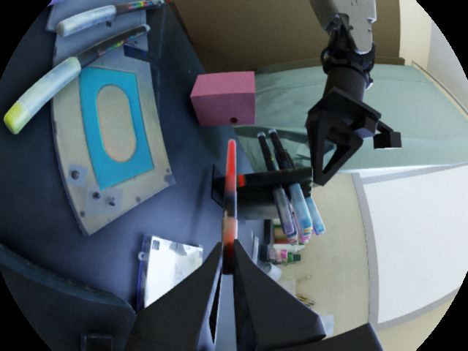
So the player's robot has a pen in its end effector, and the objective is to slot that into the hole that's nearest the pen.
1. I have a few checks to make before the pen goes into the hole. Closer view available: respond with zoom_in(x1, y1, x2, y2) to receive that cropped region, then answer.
zoom_in(190, 100, 290, 200)
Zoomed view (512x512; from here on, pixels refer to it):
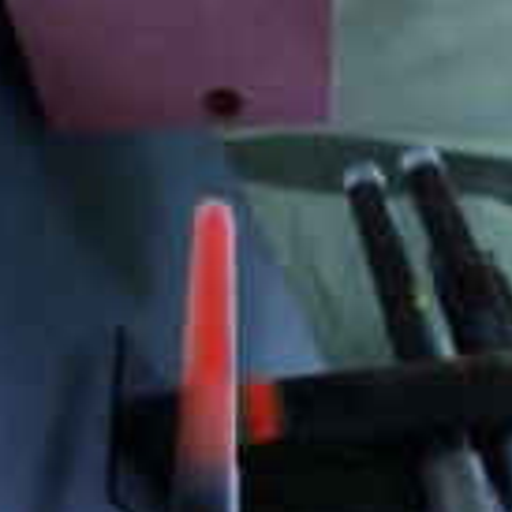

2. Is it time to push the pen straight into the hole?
Not yet. Tilt the pen's rear end 14.4° further from the camera, pivoting on its leading end. Move the pen 1.8 mm further from the camera. Then slide it straight in.

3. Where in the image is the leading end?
(213, 209)

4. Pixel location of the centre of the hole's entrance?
(222, 103)

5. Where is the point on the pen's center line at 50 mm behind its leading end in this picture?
(207, 395)

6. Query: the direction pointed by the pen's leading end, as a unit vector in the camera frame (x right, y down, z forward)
[0.01, -0.76, 0.65]

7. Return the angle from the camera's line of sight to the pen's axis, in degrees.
38.0°

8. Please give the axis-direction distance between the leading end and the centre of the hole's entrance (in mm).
32.5 mm

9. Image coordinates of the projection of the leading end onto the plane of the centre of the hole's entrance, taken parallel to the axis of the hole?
(221, 97)
